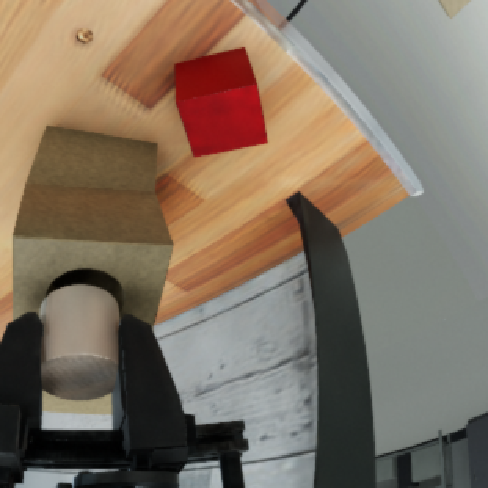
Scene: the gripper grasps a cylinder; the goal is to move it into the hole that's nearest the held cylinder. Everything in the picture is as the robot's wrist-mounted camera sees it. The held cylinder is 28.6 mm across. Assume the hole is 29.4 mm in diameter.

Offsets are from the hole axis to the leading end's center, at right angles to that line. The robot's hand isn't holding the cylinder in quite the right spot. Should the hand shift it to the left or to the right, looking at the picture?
It should shift it to the right.
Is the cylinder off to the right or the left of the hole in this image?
The left
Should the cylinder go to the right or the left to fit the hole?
It should go to the right.
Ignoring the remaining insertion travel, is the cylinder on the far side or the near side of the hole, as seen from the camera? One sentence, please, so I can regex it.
It is on the far side.
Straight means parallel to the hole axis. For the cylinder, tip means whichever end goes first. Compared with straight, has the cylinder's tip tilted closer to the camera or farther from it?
Closer to the camera.
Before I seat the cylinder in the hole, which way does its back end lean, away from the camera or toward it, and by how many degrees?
Away from the camera, by 6 degrees.
